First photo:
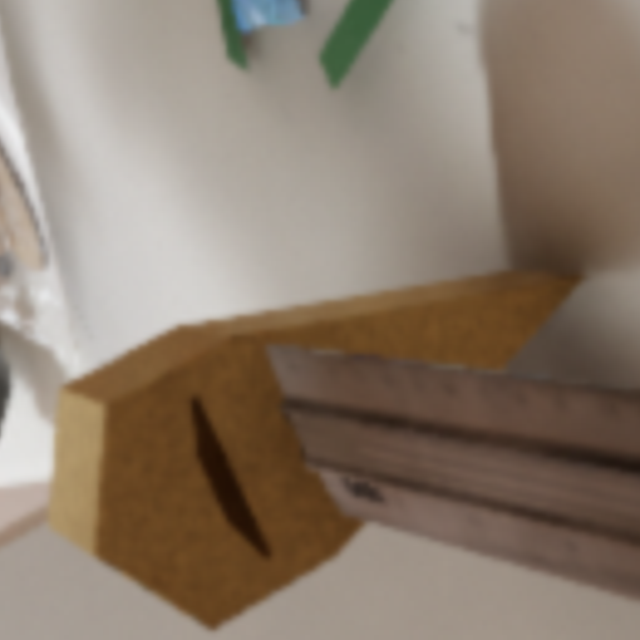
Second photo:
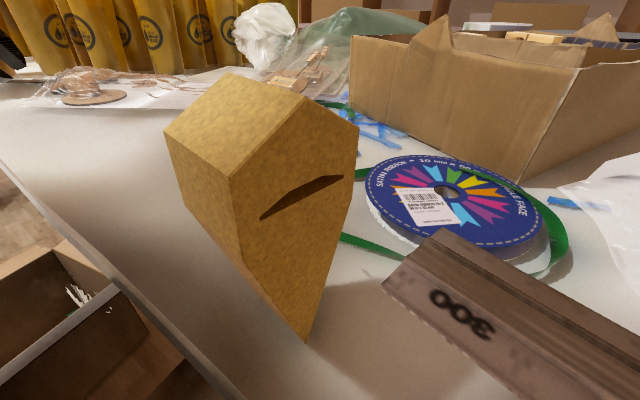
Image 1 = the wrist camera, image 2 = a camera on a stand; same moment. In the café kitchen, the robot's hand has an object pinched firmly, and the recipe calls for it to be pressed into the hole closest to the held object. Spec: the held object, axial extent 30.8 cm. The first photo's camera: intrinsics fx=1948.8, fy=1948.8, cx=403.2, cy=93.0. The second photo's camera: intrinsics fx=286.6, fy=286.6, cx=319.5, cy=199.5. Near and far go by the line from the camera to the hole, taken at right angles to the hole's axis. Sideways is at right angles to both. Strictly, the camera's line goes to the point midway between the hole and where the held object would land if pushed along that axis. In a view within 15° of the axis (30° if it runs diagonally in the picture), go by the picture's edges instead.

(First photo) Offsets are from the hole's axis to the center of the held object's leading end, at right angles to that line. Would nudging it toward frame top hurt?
Yes

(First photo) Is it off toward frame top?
Yes

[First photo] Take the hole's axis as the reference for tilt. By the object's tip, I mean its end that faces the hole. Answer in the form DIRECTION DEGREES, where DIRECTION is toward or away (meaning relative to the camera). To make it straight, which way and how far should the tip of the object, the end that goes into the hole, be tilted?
away 2.6

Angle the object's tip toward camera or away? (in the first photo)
away

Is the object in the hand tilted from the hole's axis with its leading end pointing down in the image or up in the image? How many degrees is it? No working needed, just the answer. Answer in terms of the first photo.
Down, 1.8°

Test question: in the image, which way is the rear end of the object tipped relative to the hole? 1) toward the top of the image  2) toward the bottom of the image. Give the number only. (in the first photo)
1
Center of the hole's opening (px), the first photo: [223, 482]
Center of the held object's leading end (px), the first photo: [300, 432]
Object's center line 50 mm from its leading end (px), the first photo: [436, 461]
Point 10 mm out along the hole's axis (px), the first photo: [241, 489]
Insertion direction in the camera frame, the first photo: [-0.39, 0.06, 0.92]
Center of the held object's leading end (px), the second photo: [415, 250]
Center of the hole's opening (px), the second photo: [306, 190]
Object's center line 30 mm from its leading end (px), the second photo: [542, 332]
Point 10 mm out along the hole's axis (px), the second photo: [331, 204]
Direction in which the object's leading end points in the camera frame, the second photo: [-0.70, -0.47, 0.55]
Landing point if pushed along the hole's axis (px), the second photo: [328, 200]
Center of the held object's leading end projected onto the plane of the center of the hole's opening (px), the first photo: [240, 414]

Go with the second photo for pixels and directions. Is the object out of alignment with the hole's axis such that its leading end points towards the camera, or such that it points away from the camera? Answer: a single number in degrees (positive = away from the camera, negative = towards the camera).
-1.6

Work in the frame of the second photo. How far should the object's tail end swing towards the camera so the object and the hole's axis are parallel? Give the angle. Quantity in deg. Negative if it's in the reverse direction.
1.6

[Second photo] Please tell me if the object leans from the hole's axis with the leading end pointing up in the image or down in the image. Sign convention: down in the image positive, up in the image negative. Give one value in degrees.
-2.7

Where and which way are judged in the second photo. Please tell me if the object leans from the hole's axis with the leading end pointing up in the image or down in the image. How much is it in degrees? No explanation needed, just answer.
Up, 2.7°
